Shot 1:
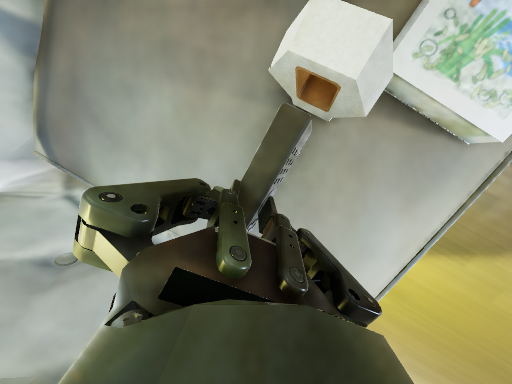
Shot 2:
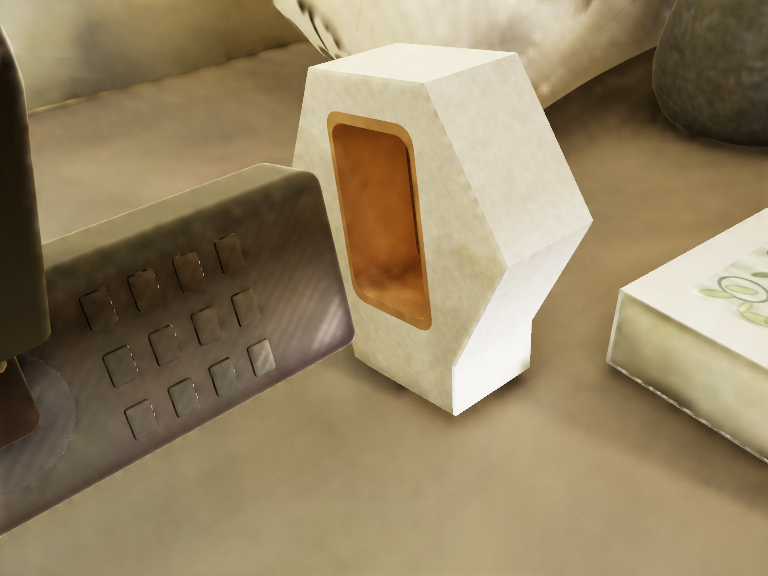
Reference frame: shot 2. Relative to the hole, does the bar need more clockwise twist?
Yes.
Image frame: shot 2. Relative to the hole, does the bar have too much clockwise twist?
No.
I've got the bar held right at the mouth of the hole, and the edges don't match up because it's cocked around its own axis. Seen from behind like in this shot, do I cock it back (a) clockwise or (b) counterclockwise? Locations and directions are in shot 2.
a
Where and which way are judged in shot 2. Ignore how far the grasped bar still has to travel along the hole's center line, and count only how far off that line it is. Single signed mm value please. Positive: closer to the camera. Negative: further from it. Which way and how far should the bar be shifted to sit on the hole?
1.2
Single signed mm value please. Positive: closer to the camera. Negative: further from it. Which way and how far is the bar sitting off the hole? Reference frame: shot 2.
-1.2
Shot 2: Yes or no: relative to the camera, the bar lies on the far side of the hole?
Yes
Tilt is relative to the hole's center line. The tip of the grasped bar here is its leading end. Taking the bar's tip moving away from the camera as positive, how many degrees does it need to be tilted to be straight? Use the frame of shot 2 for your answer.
2°
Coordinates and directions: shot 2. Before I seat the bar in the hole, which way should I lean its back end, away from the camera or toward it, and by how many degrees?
Toward the camera, by 2 degrees.
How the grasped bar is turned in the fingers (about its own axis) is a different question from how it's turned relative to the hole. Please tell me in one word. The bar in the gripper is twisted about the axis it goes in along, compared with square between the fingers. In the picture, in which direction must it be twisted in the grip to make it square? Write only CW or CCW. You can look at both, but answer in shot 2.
CW
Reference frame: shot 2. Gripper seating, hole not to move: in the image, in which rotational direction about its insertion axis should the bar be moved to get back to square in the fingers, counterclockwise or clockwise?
Clockwise
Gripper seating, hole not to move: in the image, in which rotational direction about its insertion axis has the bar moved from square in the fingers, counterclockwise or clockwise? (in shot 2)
Counterclockwise
